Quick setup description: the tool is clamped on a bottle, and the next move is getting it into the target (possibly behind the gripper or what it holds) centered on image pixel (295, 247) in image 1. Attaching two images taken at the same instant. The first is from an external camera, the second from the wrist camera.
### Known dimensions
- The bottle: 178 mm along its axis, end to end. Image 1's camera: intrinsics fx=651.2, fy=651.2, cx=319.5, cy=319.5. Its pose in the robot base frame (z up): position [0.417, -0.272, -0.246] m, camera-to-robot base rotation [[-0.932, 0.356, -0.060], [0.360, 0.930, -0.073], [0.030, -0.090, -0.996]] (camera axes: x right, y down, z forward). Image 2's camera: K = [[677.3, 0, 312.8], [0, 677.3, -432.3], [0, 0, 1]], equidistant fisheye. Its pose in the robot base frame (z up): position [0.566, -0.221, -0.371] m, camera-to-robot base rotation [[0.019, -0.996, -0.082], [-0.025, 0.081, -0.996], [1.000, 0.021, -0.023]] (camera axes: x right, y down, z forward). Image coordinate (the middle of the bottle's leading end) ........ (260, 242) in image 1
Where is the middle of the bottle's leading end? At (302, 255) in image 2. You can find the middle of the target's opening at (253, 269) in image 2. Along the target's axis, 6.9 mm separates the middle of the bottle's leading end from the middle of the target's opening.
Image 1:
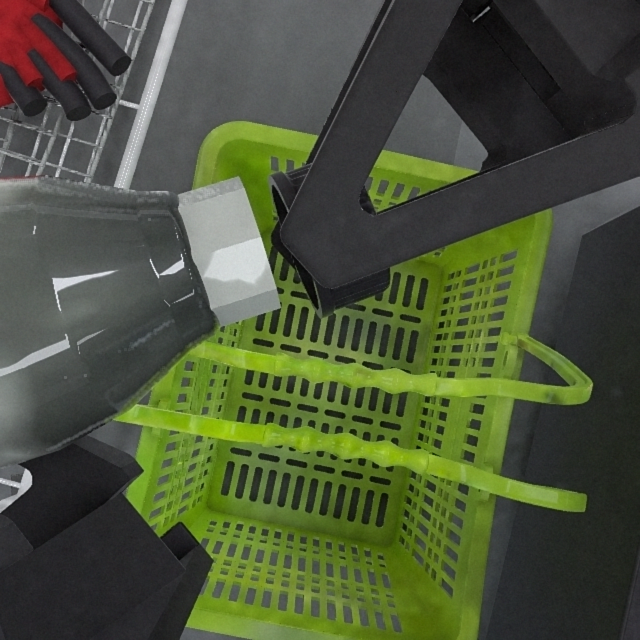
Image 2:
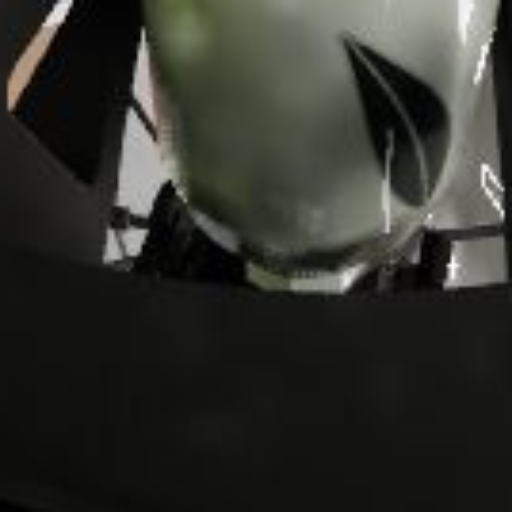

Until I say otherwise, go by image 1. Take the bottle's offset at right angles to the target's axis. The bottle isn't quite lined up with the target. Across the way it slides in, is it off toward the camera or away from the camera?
toward
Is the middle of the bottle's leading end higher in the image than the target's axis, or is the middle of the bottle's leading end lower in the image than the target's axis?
Higher
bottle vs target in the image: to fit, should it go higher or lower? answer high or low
low
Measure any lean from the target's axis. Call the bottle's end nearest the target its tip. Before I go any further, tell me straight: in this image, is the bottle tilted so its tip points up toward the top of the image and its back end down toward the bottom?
No
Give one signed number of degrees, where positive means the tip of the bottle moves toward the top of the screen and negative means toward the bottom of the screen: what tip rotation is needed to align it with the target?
3
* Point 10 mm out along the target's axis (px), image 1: (251, 264)
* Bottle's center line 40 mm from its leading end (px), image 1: (61, 303)
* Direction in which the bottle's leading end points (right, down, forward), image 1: [0.95, -0.30, 0.08]
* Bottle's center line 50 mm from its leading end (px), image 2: (311, 123)
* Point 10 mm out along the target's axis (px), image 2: (252, 251)
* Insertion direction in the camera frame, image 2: [-0.04, 1.00, 0.08]
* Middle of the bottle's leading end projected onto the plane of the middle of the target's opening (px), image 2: (301, 267)
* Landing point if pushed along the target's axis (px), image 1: (293, 230)
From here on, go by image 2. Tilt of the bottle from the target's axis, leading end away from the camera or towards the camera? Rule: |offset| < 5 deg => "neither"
neither
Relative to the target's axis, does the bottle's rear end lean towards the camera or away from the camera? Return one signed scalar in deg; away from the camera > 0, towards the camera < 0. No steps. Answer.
3
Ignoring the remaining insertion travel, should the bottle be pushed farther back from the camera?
No.
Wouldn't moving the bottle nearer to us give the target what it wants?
Yes
